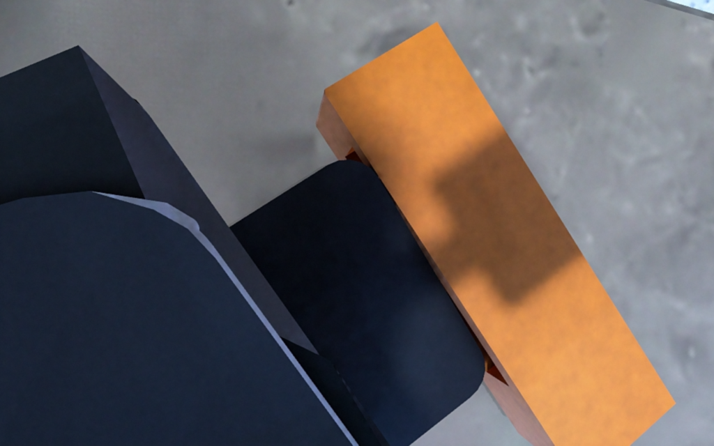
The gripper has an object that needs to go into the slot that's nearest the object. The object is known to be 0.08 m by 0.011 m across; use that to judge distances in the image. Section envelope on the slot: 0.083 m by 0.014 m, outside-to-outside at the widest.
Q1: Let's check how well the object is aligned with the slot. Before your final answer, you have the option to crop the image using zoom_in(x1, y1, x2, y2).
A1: zoom_in(240, 46, 640, 446)
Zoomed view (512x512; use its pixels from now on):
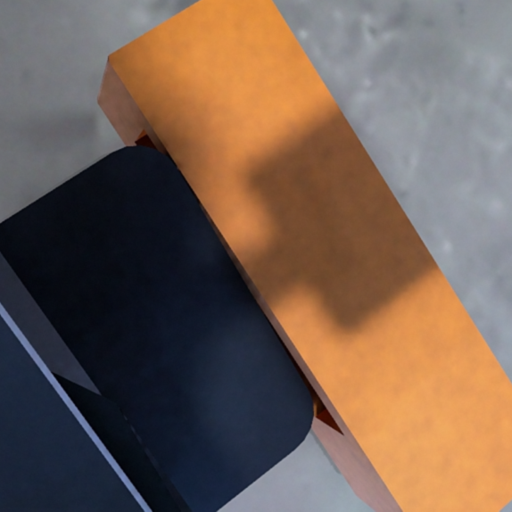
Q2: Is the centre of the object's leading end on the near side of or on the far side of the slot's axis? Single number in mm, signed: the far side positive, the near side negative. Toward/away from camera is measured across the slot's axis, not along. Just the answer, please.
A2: -3.7
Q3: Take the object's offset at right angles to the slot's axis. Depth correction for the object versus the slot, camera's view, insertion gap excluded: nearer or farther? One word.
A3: farther
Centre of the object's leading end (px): [236, 280]
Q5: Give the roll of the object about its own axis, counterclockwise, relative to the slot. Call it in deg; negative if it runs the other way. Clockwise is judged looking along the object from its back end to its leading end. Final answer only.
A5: -9
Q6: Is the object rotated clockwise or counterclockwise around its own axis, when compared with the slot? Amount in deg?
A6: Clockwise, 9°
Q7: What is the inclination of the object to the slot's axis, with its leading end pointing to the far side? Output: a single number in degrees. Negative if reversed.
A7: -1
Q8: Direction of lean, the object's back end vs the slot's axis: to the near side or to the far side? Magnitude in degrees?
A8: Far side, 1°
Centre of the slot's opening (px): [236, 284]
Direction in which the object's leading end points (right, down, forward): [0.82, -0.55, 0.16]
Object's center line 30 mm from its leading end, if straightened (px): [128, 359]
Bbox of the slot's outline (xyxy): [134, 128, 345, 436]
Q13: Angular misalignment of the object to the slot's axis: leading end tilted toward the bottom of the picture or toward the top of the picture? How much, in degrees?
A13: Down, 1°
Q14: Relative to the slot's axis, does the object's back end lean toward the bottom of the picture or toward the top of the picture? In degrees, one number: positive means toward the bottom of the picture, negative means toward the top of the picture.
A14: -1
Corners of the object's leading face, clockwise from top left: [151, 150], [165, 147], [318, 407], [294, 389]
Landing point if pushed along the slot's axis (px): [238, 280]
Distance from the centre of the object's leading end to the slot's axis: 3.8 mm
